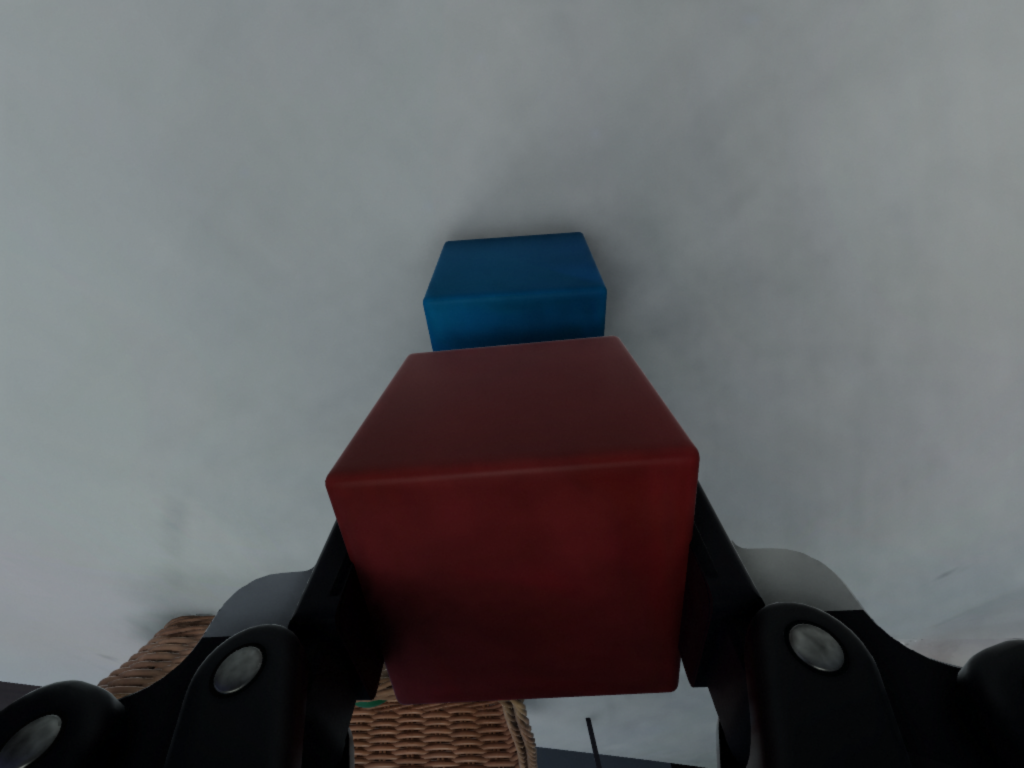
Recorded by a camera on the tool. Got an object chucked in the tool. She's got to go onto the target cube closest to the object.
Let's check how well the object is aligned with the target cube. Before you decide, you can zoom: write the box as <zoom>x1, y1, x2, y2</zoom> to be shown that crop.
<zoom>280, 248, 800, 768</zoom>
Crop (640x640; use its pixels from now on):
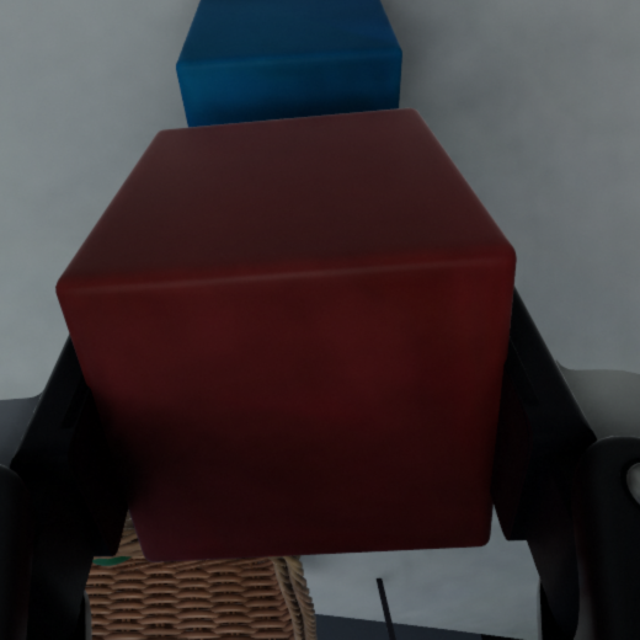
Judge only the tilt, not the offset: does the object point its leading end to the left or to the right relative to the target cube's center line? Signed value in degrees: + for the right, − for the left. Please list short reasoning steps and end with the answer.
Leading end at (296, 229)
30 mm back along its center line: (298, 328)
If it were straight, that would be at (300, 357)
The difference has a component of 1.2 px to the left
At about 6.3 px/mm, that's 1.2 / 6.3 = 0.2 mm
Its rear end leans asin(0.2 / 30) = 0° that way
Final answer: 0
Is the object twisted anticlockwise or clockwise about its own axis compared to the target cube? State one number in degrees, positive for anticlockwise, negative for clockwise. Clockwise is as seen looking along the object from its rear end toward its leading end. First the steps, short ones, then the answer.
Across its leading end, its midline runs from (179, 238) to (416, 220)
Matched to the target cube, that would run from (178, 235) to (416, 223)
So it's rolled about 2° anticlockwise
Final answer: 2
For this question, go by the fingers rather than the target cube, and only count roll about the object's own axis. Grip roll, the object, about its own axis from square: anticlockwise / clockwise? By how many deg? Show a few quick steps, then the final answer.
Across its leading end, its midline runs from (179, 238) to (416, 220)
Square in the fingers, that would run from (178, 236) to (416, 221)
So it's rolled about 1° anticlockwise
Final answer: anticlockwise, 1 degree
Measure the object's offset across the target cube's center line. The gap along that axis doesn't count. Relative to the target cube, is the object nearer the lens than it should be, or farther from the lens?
Farther
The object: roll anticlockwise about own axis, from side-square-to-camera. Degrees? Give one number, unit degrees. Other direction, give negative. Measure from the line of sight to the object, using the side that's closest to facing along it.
4
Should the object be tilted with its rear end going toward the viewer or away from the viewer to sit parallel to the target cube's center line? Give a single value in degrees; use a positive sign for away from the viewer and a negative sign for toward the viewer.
13
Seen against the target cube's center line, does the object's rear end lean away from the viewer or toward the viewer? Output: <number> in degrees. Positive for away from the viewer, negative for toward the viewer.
-13
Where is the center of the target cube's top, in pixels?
(294, 151)
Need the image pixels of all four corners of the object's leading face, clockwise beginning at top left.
(156, 127), (417, 104), (416, 315), (198, 331)
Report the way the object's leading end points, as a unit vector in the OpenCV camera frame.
[0.01, -0.41, 0.91]
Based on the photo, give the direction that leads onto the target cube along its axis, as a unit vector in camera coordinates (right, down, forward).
[0.00, -0.60, 0.80]
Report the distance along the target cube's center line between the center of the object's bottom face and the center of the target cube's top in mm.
24.9 mm
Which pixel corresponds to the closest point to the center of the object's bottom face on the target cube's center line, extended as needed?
(296, 221)
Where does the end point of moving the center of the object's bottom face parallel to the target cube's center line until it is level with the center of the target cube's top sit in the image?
(294, 159)
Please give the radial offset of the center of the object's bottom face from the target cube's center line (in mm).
2.3 mm
